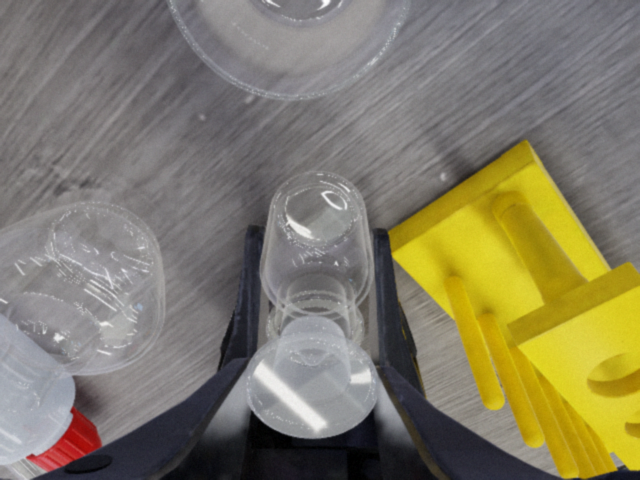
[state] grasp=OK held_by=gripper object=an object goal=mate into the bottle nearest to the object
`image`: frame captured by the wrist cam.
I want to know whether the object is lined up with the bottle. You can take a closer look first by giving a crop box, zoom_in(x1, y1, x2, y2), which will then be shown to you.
zoom_in(230, 250, 420, 440)
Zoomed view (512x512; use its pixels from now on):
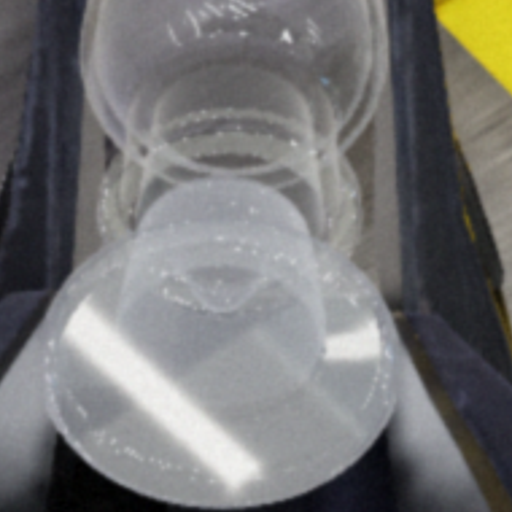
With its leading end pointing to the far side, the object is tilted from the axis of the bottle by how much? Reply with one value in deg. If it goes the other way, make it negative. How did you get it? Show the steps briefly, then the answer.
If it were straight, the object would be seen about 47° from end-on
It's seen about 38° from end-on
Its rear end leans 47 - 38 = 9° to the near side, so its leading end points to the far side
Answer: 9
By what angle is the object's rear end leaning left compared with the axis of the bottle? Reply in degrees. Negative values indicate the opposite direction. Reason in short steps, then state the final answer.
Leading end at (223, 248)
20 mm back along its center line: (219, 366)
If it were straight, that would be at (219, 387)
The difference has a component of 0.7 px left
At about 9.28 px/mm, that's 0.7 / 9.28 = 0.1 mm
Its rear end leans asin(0.1 / 20) = 0° that way
Answer: 0
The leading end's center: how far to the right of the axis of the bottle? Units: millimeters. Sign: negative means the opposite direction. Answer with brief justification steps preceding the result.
Leading end at (223, 248), bottle at (229, 226)
Gap along the axis ≈ 4.0 mm
Pushed straight in, it lands at (224, 224)
Its miss has a component of 5.8 px left
Scale that way ≈ 8.05 px/mm
Offset = 5.8 / 8.05 = 0.7 mm
Answer: -0.7
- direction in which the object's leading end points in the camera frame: [0.01, -0.43, 0.90]
